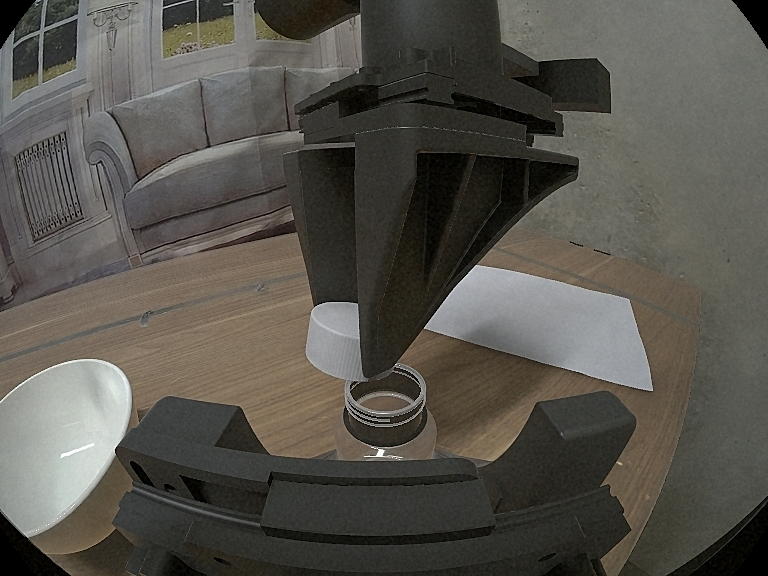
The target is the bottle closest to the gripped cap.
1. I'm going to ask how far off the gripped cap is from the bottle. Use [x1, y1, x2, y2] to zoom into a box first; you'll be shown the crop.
[260, 260, 480, 480]
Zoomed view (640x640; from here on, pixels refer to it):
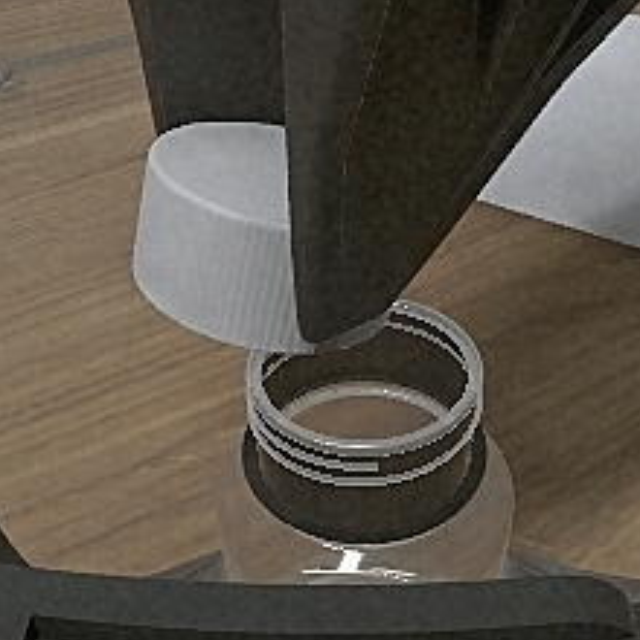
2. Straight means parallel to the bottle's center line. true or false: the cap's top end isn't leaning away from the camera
false
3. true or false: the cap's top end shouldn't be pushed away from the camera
true
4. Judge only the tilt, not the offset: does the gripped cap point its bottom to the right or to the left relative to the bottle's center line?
left
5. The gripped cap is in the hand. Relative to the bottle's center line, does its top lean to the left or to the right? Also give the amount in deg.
right, 13°
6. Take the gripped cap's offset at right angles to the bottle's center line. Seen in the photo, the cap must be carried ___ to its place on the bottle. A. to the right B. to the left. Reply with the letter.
A
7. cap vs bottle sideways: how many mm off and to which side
13.9 mm, left
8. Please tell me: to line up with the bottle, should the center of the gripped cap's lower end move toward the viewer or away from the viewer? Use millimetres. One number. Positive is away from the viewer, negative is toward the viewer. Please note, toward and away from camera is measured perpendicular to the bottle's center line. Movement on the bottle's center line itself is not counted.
-9.0
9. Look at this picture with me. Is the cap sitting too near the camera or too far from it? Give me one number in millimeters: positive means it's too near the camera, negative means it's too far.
-9.0 mm
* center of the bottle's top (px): (364, 363)
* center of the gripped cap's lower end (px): (260, 288)
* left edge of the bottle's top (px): (244, 368)
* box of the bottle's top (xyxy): [245, 292, 483, 449]
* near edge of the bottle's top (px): (375, 449)
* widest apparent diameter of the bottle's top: 238 px
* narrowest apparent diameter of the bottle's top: 156 px
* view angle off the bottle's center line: 48°
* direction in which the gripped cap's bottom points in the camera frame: [-0.21, 0.94, 0.25]
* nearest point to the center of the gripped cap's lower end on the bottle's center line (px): (364, 323)
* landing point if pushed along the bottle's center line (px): (264, 327)
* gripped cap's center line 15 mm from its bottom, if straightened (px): (253, 197)
